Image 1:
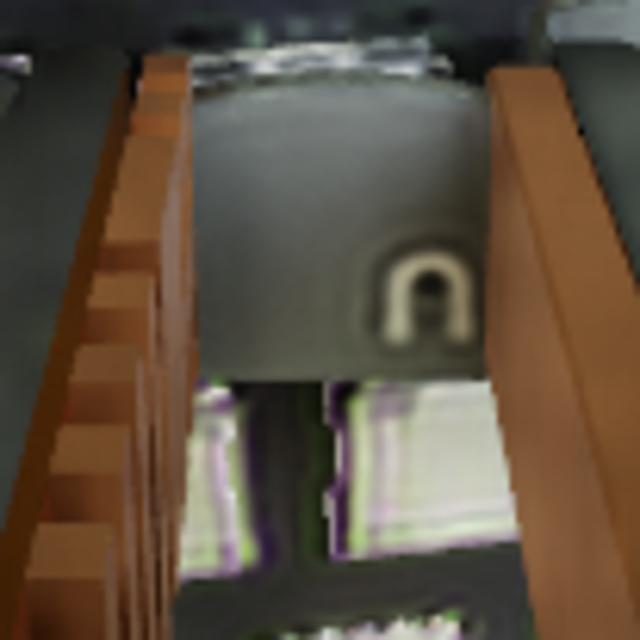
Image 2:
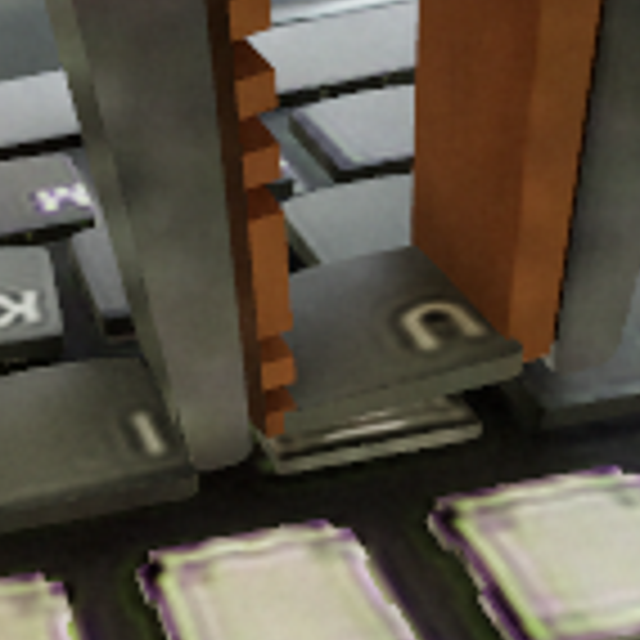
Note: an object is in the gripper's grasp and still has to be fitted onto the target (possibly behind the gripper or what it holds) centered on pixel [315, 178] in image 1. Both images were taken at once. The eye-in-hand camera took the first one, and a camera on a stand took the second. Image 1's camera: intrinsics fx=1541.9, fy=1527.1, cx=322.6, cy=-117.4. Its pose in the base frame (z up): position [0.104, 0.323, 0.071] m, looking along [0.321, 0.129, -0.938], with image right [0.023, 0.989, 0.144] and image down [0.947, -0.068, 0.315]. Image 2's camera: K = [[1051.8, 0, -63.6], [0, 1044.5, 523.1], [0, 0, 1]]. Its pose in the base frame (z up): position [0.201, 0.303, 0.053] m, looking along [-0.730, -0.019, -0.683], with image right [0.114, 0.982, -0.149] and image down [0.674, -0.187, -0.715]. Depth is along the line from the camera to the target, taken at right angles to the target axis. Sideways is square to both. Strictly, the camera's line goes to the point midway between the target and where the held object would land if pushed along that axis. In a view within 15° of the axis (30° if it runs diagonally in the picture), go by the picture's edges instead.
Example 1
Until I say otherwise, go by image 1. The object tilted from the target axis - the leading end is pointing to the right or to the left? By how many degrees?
Right, 6.9°

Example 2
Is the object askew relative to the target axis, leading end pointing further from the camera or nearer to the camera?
Further

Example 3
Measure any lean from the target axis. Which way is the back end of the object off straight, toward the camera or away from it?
Toward the camera, by 2.8°.

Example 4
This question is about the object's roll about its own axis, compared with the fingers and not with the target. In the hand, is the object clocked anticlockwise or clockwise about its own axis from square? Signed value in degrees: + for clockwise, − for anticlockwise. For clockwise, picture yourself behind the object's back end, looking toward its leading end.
1.3

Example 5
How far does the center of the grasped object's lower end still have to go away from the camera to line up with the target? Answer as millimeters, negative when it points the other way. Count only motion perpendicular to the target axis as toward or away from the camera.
-0.2
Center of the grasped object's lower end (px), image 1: [339, 218]
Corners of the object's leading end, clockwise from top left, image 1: [174, 67], [511, 71], [494, 358], [177, 356]
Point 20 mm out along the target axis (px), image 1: [390, 445]
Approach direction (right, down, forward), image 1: [-0.14, -0.31, 0.94]
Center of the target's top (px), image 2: [342, 386]
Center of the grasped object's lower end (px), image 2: [358, 342]
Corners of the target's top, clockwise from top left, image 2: [218, 353], [397, 319], [483, 424], [280, 462]
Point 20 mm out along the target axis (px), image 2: [381, 115]
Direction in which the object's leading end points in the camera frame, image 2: [0.28, 0.70, 0.66]
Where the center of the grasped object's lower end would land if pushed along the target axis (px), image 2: [351, 385]
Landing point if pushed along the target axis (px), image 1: [328, 178]

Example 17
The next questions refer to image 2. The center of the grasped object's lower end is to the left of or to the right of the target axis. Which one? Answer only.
Right

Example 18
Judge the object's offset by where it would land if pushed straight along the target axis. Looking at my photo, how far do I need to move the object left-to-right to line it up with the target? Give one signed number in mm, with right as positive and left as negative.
-0.6 mm
